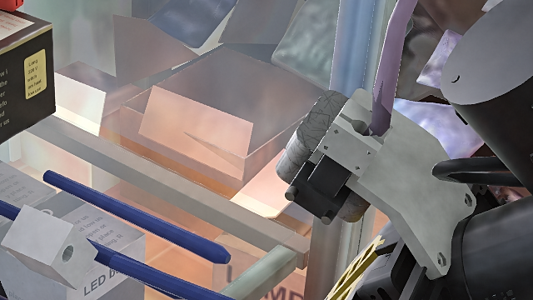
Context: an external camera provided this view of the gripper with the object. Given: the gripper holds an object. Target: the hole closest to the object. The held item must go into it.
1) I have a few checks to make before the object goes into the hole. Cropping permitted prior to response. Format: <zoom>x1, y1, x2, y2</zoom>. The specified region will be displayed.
<zoom>30, 160, 170, 300</zoom>
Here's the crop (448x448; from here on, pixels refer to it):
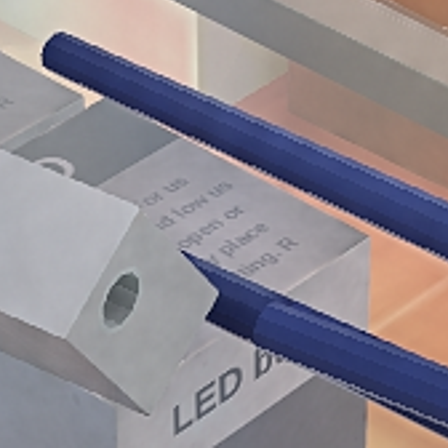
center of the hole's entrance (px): (120, 300)
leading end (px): (266, 325)
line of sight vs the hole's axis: 60°
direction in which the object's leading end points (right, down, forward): [-0.90, -0.31, 0.30]
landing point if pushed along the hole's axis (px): (130, 268)
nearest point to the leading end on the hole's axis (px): (256, 358)
